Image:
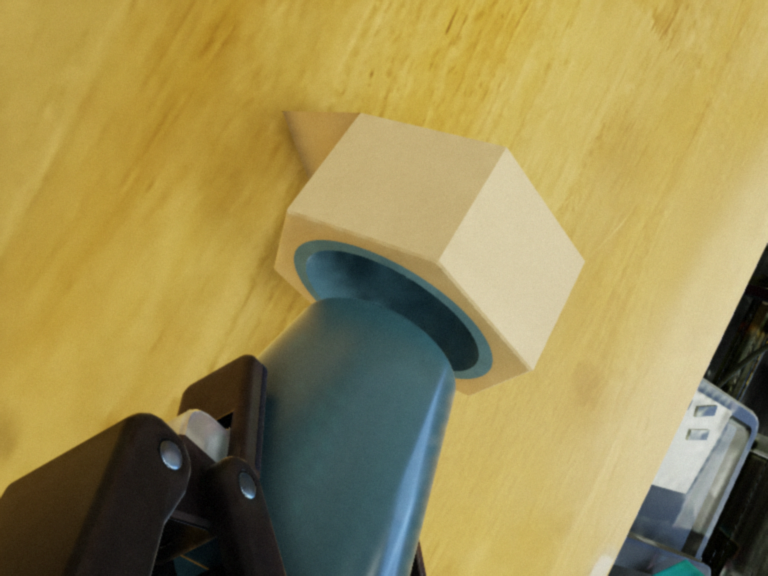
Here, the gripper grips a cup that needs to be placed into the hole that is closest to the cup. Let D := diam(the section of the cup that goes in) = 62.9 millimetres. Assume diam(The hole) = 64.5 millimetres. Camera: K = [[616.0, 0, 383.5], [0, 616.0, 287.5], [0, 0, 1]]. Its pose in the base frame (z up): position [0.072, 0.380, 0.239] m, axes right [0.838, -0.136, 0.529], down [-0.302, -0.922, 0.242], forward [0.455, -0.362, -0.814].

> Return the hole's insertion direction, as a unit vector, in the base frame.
[0.83, 0.51, -0.25]
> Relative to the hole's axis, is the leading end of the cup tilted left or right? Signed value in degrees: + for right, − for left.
-1
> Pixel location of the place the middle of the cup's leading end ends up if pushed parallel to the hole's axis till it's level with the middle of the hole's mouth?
(398, 320)
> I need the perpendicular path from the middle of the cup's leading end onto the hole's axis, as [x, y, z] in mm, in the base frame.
[-1.9, 2.1, -2.1]
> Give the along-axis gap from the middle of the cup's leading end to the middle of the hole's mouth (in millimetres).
15
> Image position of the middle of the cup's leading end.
(376, 357)
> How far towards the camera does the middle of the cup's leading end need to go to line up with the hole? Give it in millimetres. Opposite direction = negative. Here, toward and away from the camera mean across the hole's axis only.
0
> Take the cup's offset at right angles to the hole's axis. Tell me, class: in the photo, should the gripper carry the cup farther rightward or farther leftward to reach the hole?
It should carry it farther leftward.
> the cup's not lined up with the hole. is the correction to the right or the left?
to the left
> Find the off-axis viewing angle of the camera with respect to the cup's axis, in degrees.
57
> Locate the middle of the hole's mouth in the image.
(389, 315)
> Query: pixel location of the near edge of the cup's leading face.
(403, 312)
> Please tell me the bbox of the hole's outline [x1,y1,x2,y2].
[306, 250, 478, 371]
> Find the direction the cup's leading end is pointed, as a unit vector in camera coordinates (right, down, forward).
[0.41, -0.67, 0.62]
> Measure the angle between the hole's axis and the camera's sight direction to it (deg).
69
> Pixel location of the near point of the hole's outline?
(409, 279)
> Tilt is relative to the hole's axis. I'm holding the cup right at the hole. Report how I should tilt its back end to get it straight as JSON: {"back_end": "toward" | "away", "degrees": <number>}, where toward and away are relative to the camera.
{"back_end": "away", "degrees": 15}
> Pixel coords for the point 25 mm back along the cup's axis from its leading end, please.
(340, 419)
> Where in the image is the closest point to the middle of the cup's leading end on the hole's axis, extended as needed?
(366, 351)
